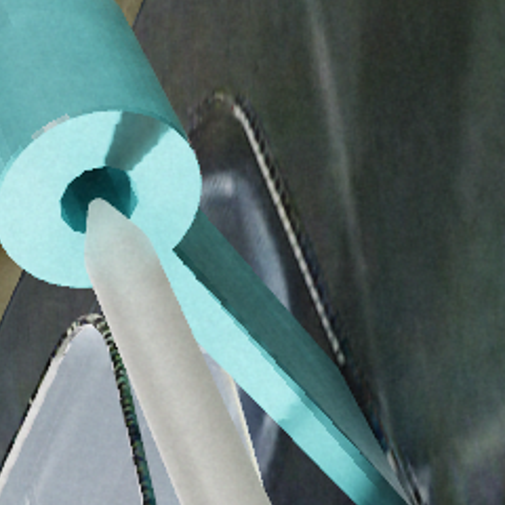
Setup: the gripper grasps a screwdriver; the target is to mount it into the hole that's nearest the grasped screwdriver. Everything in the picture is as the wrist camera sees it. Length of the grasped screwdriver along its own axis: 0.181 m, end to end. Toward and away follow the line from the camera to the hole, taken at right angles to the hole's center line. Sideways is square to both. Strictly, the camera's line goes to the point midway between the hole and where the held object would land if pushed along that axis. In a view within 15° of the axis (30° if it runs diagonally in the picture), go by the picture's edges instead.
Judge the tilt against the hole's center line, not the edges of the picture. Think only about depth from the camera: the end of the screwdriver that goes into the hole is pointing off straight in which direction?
Away from the camera

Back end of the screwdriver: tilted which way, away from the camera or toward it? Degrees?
Toward the camera, 5°
